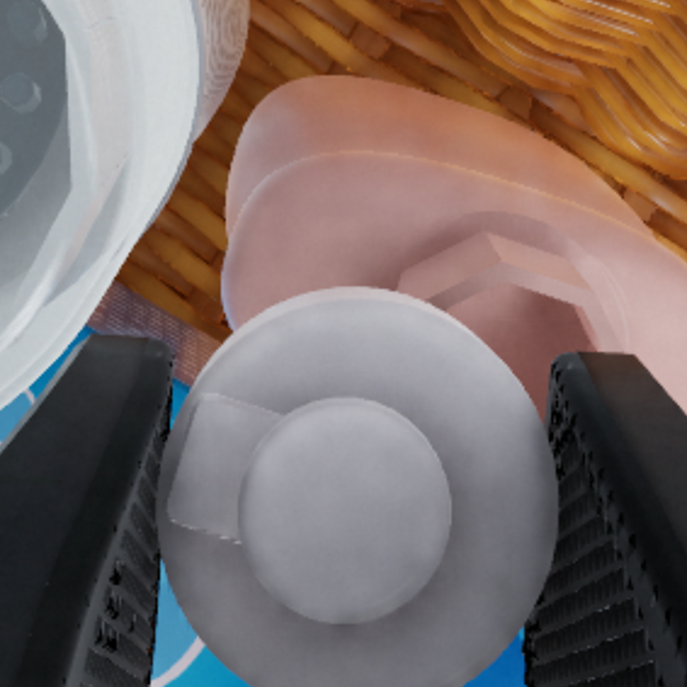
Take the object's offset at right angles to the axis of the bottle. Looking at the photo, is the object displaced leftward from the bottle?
Yes

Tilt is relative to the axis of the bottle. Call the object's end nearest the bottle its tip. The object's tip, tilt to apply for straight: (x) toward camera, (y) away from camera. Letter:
x

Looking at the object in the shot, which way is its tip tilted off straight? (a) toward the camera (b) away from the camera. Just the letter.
b
